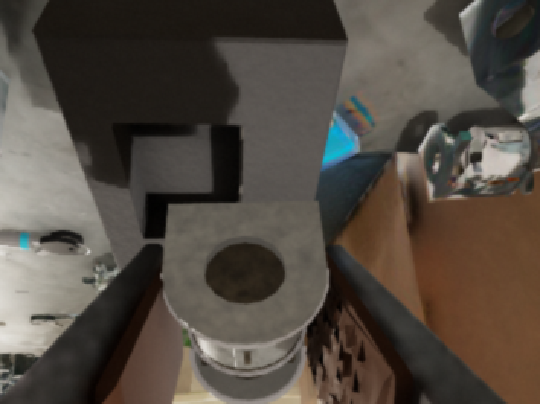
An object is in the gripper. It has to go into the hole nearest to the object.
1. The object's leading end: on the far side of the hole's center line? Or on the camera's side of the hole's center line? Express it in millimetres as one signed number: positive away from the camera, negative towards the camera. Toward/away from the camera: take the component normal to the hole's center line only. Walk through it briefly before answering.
Leading end at (245, 260), hole at (185, 189)
Gap along the axis ≈ 35.6 mm
Pushed straight in, it lands at (240, 162)
Its miss has a component of 30.4 px towards the camera
Scale that way ≈ 2.94 px/mm
Offset = 30.4 / 2.94 = 10.3 mm
Final answer: -10.3
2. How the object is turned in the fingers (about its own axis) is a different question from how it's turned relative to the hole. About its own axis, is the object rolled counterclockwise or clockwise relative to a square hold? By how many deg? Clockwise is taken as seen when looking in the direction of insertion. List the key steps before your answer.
Across its leading end, its midline runs from (183, 261) to (307, 258)
Square in the fingers, that would run from (183, 260) to (306, 260)
So it's rolled about 2° counterclockwise
Final answer: 2 deg counterclockwise
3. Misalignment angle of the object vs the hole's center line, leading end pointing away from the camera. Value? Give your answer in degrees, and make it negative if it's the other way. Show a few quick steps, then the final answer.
If it were straight, the object would be seen about 49° from end-on
It's seen about 54° from end-on
Its tail end leans 54 - 49 = 5° away from the camera, so its leading end points towards the camera
Final answer: -5
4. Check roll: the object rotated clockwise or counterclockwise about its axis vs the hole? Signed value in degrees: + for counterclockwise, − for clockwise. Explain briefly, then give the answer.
Across its leading end, its midline runs from (183, 261) to (307, 258)
Matched to the hole, that would run from (183, 260) to (306, 260)
So it's rolled about 3° counterclockwise
Final answer: +3
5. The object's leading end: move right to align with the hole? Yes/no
No
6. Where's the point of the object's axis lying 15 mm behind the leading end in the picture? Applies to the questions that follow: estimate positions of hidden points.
(246, 318)
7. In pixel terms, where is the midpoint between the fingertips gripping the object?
(244, 305)
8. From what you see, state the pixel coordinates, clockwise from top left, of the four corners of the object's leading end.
(168, 204), (318, 200), (299, 299), (194, 302)
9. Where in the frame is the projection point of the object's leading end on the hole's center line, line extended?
(179, 286)
